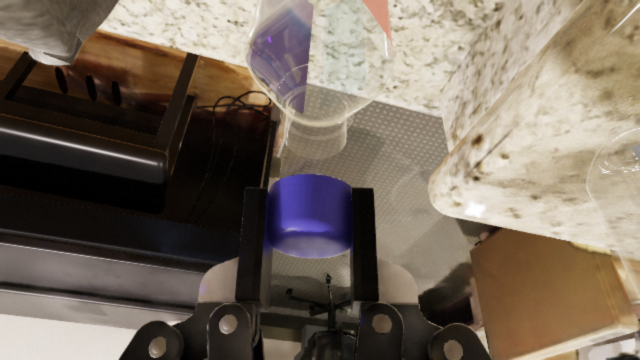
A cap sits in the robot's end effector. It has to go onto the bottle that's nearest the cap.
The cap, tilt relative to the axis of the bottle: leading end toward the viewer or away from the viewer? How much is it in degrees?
Toward, 8 degrees

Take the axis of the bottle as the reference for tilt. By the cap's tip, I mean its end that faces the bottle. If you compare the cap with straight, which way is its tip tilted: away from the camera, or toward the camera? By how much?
Toward the camera, 8 degrees

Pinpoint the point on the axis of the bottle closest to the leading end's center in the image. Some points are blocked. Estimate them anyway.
(311, 197)

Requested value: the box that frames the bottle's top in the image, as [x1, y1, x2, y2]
[283, 116, 346, 159]

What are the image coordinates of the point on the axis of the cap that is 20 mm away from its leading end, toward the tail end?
(309, 247)

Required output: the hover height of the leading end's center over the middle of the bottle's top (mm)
28.3 mm

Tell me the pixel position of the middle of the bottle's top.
(315, 139)

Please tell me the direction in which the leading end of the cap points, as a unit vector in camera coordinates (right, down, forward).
[0.04, -0.88, 0.48]

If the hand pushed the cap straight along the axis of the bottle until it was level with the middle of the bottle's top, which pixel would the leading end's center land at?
(315, 136)

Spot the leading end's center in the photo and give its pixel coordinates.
(312, 194)

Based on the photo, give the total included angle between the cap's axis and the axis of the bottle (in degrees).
8 degrees
